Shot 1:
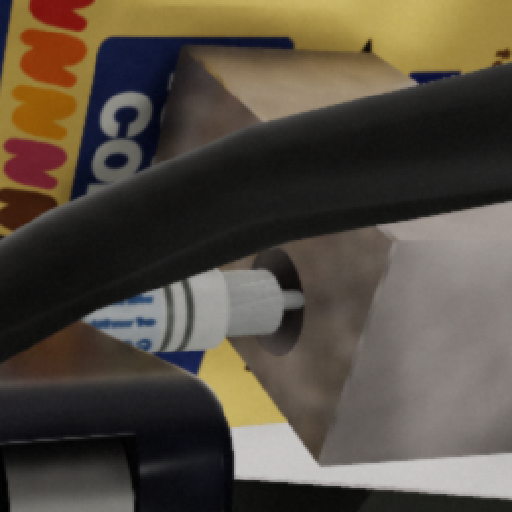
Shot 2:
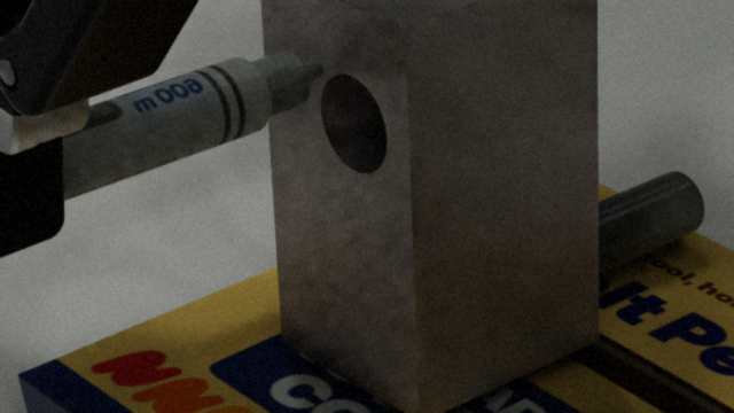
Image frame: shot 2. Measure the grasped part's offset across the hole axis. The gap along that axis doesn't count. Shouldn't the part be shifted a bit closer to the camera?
Yes
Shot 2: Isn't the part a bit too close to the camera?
No
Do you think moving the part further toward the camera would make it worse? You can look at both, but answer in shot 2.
No
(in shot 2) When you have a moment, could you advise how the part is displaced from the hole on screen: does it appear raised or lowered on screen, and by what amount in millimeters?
Raised, 13.0 mm
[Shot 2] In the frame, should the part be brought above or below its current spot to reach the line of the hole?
Below
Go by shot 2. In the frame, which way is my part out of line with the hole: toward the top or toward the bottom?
top
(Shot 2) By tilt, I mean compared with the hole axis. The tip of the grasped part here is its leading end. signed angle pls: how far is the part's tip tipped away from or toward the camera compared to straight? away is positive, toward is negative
+2°
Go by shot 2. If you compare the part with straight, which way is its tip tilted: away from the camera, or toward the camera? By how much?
Away from the camera, 2 degrees
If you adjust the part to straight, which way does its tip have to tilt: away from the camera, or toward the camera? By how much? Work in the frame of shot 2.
Toward the camera, 2 degrees
